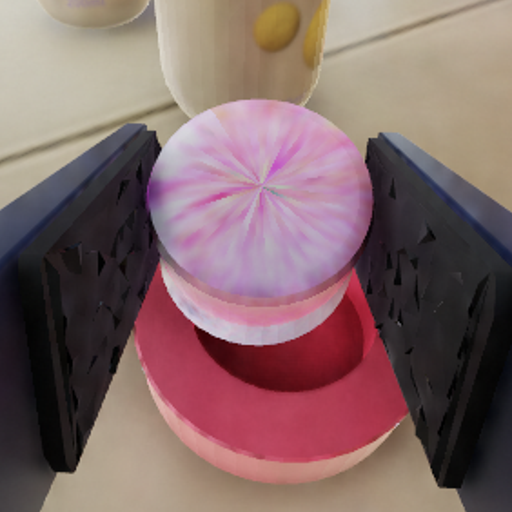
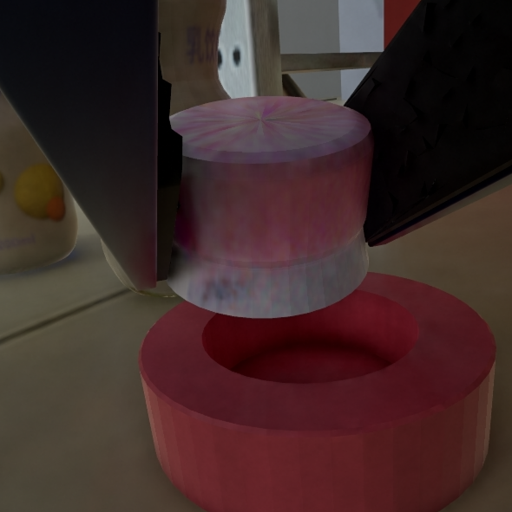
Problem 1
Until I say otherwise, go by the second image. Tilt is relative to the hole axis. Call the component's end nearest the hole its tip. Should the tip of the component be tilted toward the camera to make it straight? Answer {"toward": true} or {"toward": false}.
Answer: {"toward": true}
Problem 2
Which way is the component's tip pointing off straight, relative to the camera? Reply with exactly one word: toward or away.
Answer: away
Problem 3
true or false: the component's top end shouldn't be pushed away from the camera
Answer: false
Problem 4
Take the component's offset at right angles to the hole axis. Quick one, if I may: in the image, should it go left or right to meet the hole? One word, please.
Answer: right
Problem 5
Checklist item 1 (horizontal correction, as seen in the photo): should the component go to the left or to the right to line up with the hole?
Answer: Right
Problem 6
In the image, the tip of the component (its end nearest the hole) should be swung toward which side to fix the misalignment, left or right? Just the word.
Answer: right
